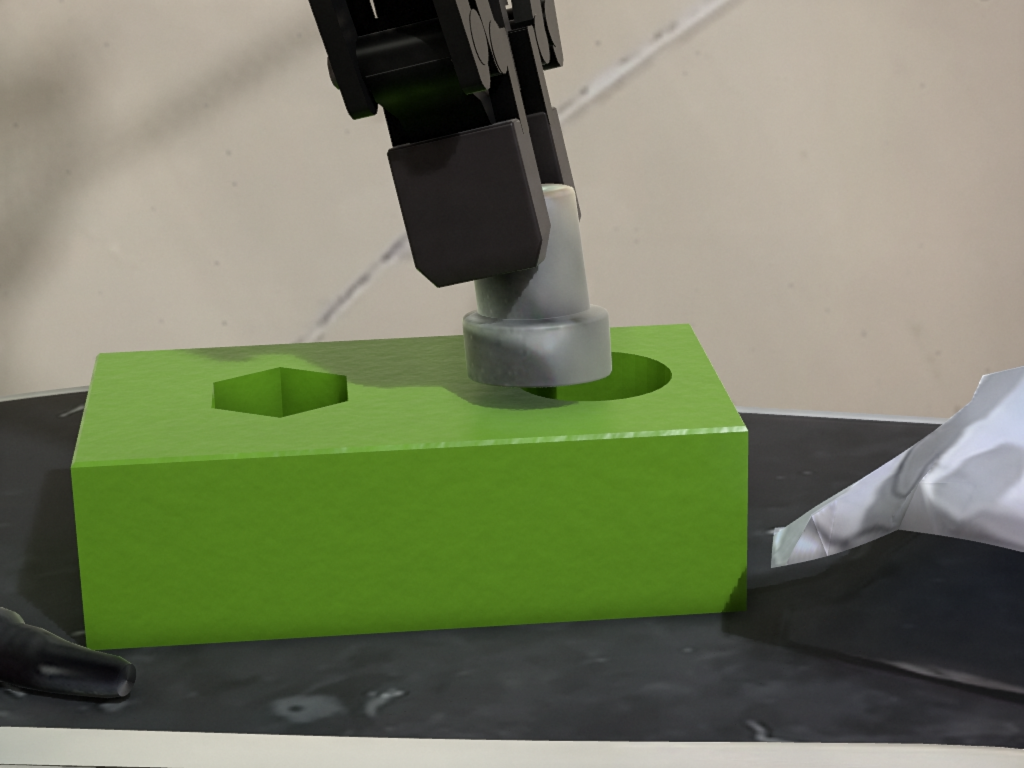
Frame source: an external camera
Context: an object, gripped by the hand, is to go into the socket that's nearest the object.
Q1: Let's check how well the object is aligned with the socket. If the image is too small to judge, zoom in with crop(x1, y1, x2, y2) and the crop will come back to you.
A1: crop(310, 60, 820, 570)
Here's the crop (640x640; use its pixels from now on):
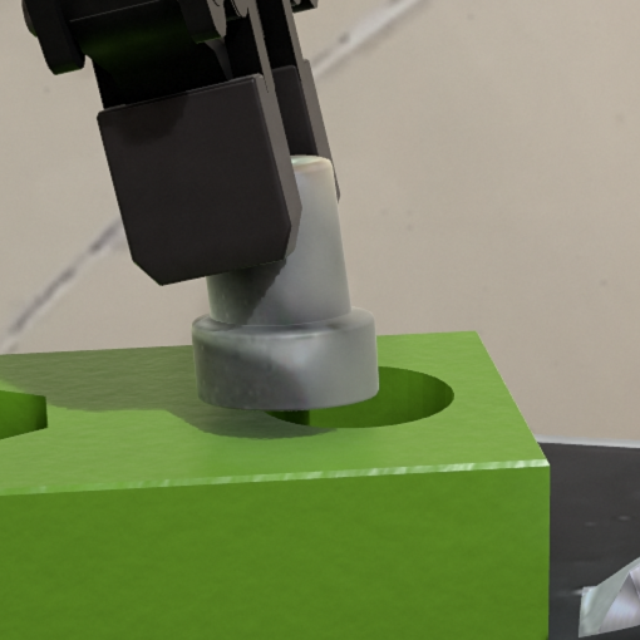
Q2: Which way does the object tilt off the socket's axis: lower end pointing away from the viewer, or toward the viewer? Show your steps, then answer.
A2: Lower end at [288, 395]
10 mm back along its center line: [284, 307]
If it were straight, that would be at [286, 310]
The difference has a component of 3.9 px away from the viewer
At about 2.65 px/mm, that's 3.9 / 2.65 = 1.5 mm
Its top leans asin(1.5 / 10) = 9° that way, so its lower end points toward the viewer
=> Toward
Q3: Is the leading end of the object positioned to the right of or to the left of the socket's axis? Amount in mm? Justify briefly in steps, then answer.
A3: Lower end at [288, 395], socket at [354, 395]
Gap along the axis ≈ 2.8 mm
Pushed straight in, it lands at [288, 419]
Its miss has a component of 65.9 px to the left
Scale that way ≈ 8.76 px/mm
Offset = 65.9 / 8.76 = 7.5 mm
=> Left, 7.5 mm
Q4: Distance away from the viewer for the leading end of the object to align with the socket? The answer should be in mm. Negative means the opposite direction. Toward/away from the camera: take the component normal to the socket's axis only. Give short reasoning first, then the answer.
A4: Lower end at [288, 395], socket at [354, 395]
Gap along the axis ≈ 2.8 mm
Pushed straight in, it lands at [288, 419]
Its miss has a component of 22.3 px toward the viewer
Scale that way ≈ 2.87 px/mm
Offset = 22.3 / 2.87 = 7.8 mm
=> 7.8
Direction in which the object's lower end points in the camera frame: [0.04, 0.98, 0.18]
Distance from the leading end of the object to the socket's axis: 10.8 mm
